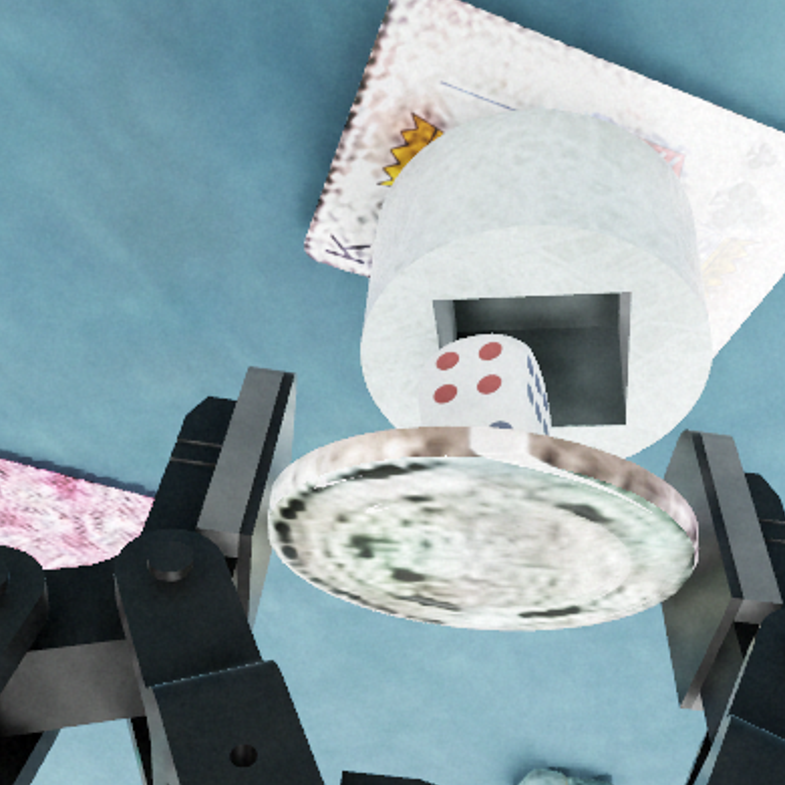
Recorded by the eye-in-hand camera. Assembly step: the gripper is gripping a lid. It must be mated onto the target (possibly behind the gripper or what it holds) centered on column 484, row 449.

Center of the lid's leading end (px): [481, 534]
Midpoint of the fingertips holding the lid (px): [482, 457]
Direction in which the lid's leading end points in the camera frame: [0.08, -0.89, 0.44]
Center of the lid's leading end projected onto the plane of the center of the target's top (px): [485, 429]
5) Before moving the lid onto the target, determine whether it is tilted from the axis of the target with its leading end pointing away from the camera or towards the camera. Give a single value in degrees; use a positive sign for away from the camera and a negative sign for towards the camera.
-11
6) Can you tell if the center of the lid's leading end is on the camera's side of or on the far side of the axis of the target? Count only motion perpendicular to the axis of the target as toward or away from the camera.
Camera's side
